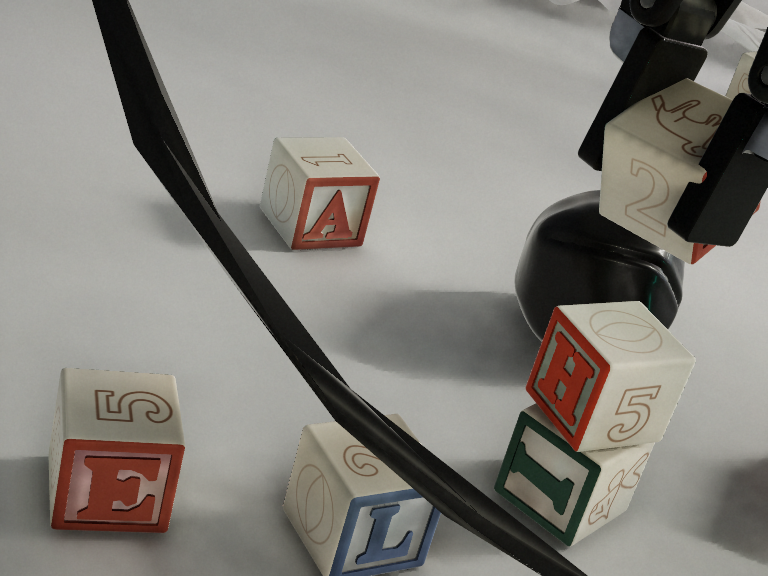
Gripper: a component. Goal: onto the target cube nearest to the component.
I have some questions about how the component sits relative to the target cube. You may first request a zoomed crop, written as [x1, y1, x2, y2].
[398, 20, 768, 390]
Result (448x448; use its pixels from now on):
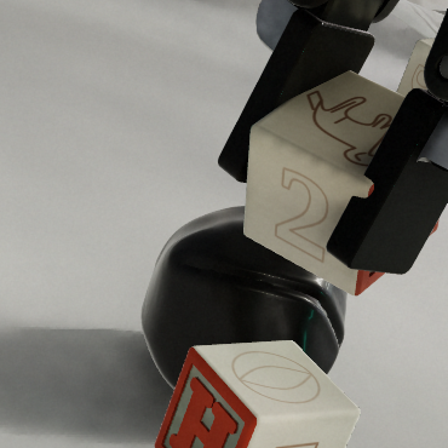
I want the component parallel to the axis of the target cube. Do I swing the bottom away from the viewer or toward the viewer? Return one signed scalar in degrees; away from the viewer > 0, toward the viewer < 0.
-18
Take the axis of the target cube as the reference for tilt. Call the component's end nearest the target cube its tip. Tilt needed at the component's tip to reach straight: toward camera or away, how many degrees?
Toward, 18°
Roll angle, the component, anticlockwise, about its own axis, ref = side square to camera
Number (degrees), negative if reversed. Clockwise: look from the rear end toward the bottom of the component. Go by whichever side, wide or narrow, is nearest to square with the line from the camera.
-33
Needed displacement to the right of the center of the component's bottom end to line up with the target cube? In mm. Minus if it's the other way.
-1.5
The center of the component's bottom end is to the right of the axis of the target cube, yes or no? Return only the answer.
Yes
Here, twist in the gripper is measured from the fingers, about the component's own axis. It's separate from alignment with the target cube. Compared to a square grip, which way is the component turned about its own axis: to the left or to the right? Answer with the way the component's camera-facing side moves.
Right
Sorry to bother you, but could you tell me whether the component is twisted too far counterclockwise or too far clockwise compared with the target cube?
Counterclockwise
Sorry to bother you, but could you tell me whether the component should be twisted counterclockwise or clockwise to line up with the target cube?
Clockwise
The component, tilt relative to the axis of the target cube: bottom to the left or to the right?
Right
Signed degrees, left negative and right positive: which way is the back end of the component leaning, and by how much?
-11°
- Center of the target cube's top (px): [276, 376]
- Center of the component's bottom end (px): [339, 233]
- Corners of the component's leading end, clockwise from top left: [240, 236], [324, 171], [439, 230], [356, 301]
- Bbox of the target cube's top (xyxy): [188, 337, 365, 419]
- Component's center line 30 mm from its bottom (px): [351, 123]
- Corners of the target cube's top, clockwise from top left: [188, 343], [293, 337], [365, 410], [256, 419]
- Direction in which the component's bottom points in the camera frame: [0.07, 0.72, 0.69]
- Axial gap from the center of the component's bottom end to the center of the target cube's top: 39.5 mm
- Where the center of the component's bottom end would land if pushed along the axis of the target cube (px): [281, 381]
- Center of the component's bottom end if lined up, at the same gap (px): [333, 228]
